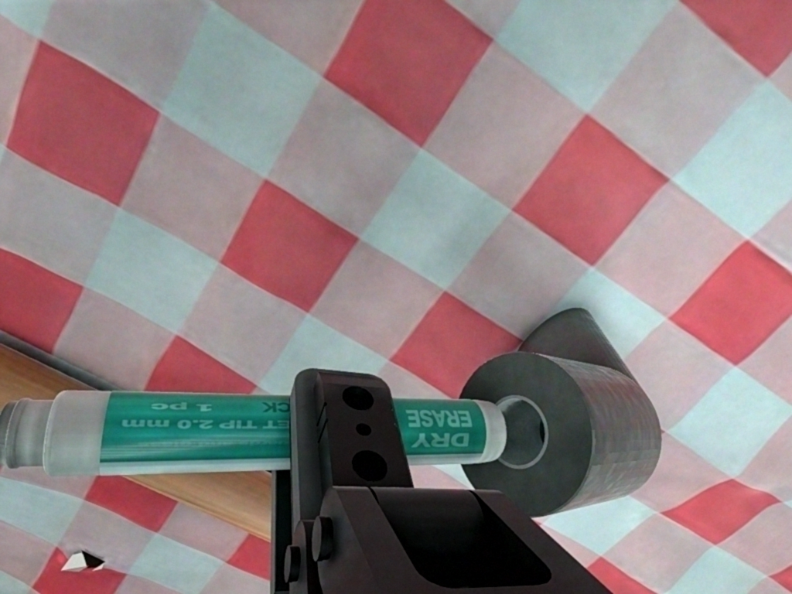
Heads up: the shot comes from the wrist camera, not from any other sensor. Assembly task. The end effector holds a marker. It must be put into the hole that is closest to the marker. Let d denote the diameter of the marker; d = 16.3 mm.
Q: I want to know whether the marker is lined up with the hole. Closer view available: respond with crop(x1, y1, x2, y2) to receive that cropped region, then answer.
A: crop(340, 340, 570, 570)
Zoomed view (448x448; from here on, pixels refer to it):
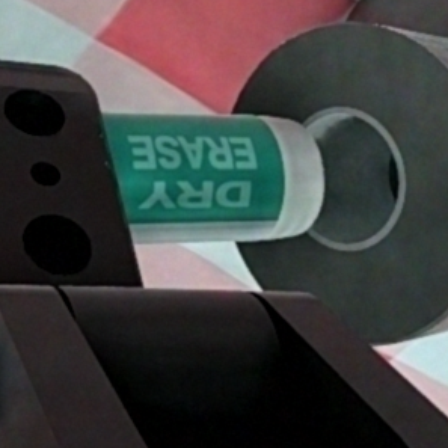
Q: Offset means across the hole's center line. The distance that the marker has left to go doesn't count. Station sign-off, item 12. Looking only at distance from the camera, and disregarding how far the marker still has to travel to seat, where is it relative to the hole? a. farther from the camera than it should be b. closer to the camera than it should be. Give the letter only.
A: a
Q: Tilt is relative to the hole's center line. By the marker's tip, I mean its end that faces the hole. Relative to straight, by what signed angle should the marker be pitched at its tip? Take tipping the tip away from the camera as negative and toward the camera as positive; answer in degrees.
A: -22°
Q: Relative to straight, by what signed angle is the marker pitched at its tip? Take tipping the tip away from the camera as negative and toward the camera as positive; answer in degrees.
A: +22°
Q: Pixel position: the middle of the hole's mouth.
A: (341,177)
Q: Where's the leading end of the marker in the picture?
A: (295,176)
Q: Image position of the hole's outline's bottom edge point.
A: (346,243)
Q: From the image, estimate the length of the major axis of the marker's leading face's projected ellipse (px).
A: 116 px
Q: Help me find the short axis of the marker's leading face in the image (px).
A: 63 px
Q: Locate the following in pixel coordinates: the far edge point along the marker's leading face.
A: (265,177)
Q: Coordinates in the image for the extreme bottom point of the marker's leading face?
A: (298,235)
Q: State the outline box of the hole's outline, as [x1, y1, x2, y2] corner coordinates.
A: [289, 113, 398, 243]
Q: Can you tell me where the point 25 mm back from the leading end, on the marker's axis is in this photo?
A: (130,177)
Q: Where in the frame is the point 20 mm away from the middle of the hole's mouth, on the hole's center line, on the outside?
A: (253,178)
